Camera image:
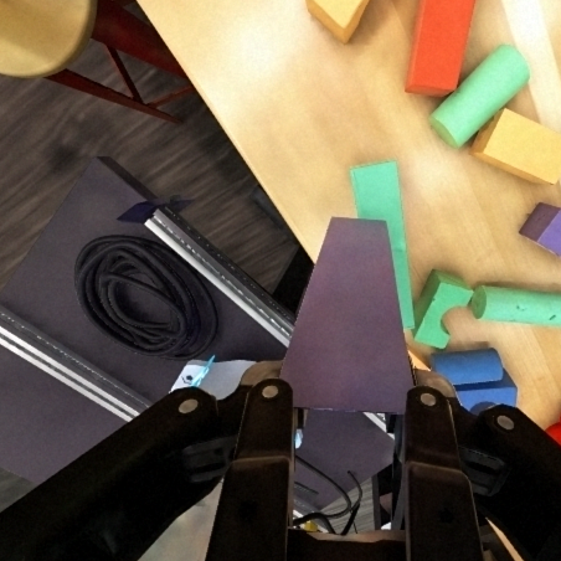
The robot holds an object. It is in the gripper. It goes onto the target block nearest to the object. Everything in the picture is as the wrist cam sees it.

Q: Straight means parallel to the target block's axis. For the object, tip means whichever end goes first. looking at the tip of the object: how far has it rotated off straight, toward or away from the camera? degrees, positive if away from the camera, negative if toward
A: -8°
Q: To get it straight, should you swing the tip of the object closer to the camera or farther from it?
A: farther
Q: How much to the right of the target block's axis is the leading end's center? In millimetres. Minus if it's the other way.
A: -26
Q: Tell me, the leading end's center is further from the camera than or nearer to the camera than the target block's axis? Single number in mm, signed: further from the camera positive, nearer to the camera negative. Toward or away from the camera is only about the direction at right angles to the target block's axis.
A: -10
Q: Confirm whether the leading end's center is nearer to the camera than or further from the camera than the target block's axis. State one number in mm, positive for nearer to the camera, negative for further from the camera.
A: 10
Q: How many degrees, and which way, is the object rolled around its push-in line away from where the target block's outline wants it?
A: 14° clockwise.
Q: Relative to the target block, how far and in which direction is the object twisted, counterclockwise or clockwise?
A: It's twisted 14° clockwise.
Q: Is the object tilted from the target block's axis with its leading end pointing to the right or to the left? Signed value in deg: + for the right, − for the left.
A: 2
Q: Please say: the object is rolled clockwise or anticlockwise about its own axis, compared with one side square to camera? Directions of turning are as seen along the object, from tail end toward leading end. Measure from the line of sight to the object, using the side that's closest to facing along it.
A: Clockwise
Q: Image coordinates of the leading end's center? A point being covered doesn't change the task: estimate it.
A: (354, 266)
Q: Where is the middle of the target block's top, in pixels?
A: (386, 257)
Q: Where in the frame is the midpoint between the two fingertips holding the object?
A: (349, 334)
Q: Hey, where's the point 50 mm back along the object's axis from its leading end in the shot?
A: (354, 305)
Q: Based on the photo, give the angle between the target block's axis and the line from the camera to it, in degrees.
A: 19°
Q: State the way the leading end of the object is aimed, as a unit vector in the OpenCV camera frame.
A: [0.00, -0.51, 0.86]
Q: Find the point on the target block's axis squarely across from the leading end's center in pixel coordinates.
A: (391, 273)
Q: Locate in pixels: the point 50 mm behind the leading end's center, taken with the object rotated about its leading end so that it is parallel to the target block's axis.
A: (354, 295)
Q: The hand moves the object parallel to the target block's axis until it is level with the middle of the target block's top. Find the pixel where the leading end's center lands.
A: (354, 251)
